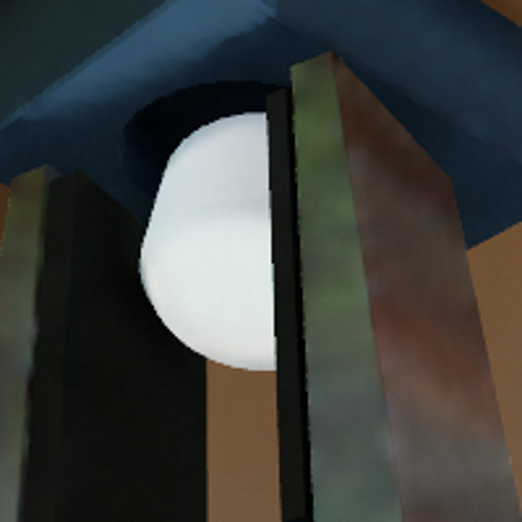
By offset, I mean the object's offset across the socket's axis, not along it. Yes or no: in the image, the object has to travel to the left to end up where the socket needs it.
Yes

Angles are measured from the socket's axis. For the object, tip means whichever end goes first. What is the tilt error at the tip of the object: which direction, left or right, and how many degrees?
Right, 9°

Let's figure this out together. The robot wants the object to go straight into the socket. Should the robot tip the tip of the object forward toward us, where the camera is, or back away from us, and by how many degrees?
Forward toward us, 16 degrees.

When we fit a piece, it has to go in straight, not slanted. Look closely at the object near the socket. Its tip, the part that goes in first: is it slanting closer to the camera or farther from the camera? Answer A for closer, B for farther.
B
